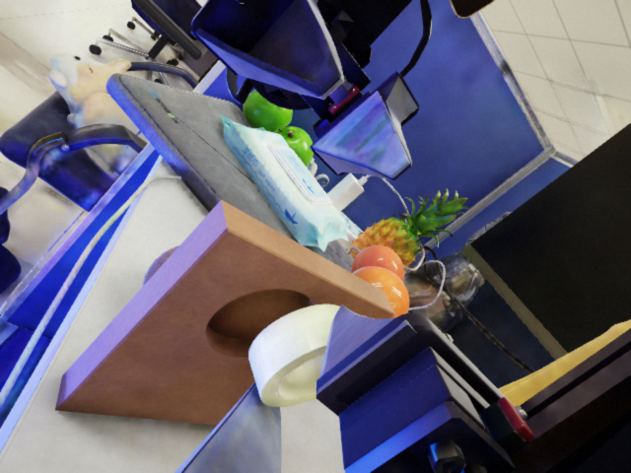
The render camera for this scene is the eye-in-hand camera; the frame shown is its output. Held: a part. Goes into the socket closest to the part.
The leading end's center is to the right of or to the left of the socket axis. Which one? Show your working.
Leading end at [300, 338], socket at [263, 325]
Gap along the axis ≈ 12.3 mm
Pushed straight in, it lands at [293, 315]
Its miss has a component of 31.9 px right
Scale that way ≈ 2.26 px/mm
Offset = 31.9 / 2.26 = 14.1 mm
Answer: right
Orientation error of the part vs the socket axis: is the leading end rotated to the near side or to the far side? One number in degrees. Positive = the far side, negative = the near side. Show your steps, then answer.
Leading end at [300, 338]
10 mm back along its center line: [309, 358]
If it were straight, that would be at [307, 358]
The difference has a component of 0.8 px to the far side
At about 1.23 px/mm, that's 0.8 / 1.23 = 0.7 mm
Its back end leans asin(0.7 / 10) = 4° that way, so its leading end points to the near side
Answer: -4
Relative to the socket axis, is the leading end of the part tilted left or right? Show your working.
Leading end at [300, 338]
10 mm back along its center line: [309, 358]
If it were straight, that would be at [307, 358]
The difference has a component of 2.5 px right
At about 2.46 px/mm, that's 2.5 / 2.46 = 1.0 mm
Its back end leans asin(1.0 / 10) = 6° that way, so its leading end points left
Answer: left
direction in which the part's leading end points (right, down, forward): [-0.39, -0.66, 0.64]
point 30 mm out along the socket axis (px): [278, 388]
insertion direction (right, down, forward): [-0.29, -0.64, 0.71]
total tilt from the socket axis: 7 degrees
